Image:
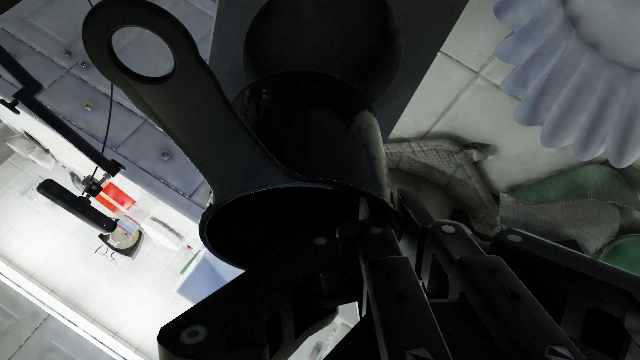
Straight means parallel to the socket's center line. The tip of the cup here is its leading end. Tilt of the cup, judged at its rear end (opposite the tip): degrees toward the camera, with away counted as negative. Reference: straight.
-6.0°

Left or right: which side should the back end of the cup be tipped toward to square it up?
Right

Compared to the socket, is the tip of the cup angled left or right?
Right.

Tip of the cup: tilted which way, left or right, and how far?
7.4° to the right

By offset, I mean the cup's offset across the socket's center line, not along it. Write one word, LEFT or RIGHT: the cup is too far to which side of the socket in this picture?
LEFT

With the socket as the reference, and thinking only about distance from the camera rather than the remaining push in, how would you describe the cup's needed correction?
Closer to the camera
